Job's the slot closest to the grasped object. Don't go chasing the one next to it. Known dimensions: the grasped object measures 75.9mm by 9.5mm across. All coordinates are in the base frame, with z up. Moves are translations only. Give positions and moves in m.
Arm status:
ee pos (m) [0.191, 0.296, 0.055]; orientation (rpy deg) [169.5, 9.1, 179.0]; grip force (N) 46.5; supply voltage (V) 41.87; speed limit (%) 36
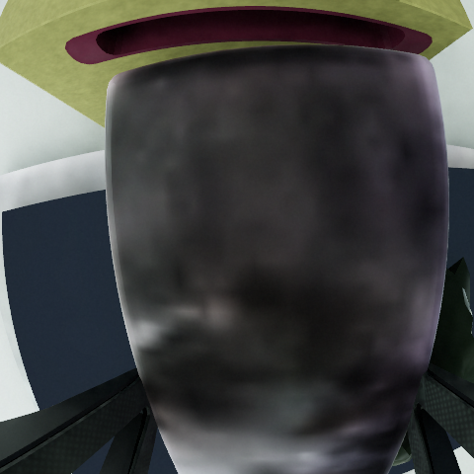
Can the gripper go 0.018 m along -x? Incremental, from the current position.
[-0.018, 0.000, 0.000]
